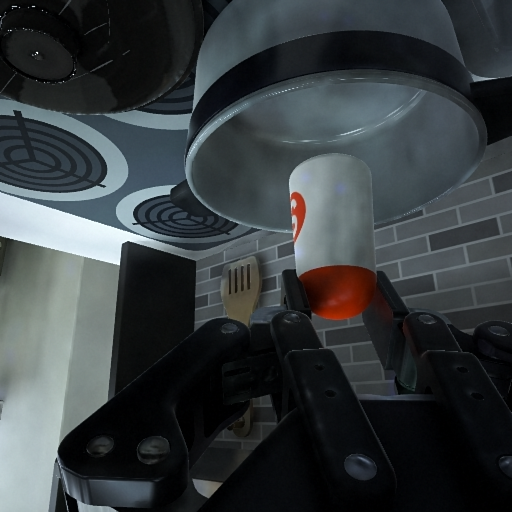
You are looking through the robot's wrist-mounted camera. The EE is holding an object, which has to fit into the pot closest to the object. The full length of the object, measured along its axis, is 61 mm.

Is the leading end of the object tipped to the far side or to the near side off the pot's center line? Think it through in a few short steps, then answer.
Leading end at (329, 175)
50 mm back along its center line: (336, 289)
If it were straight, that would be at (339, 292)
The difference has a component of 2.8 px to the near side
At about 0.66 px/mm, that's 2.8 / 0.66 = 4.2 mm
Its back end leans asin(4.2 / 50) = 5° that way, so its leading end points to the far side
Final answer: Far side
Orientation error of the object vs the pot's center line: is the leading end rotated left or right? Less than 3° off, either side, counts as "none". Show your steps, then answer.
Leading end at (329, 175)
50 mm back along its center line: (336, 289)
If it were straight, that would be at (339, 292)
The difference has a component of 2.4 px left
At about 2.73 px/mm, that's 2.4 / 2.73 = 0.9 mm
Its back end leans asin(0.9 / 50) = 1° that way, so its leading end points right
Final answer: none
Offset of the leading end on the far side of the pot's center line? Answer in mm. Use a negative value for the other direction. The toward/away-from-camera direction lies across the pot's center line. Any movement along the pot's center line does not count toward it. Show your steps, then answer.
Leading end at (329, 175), pot at (329, 180)
Gap along the axis ≈ 2.5 mm
Pushed straight in, it lands at (328, 170)
Its miss has a component of 10.2 px to the near side
Scale that way ≈ 1.16 px/mm
Offset = 10.2 / 1.16 = 8.8 mm
Final answer: -8.8
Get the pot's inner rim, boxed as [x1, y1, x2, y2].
[192, 83, 480, 232]
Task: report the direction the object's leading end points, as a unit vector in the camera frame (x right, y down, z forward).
[0.01, -0.91, 0.40]
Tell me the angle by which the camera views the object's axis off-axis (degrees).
56°
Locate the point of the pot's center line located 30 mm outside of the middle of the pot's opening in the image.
(334, 244)
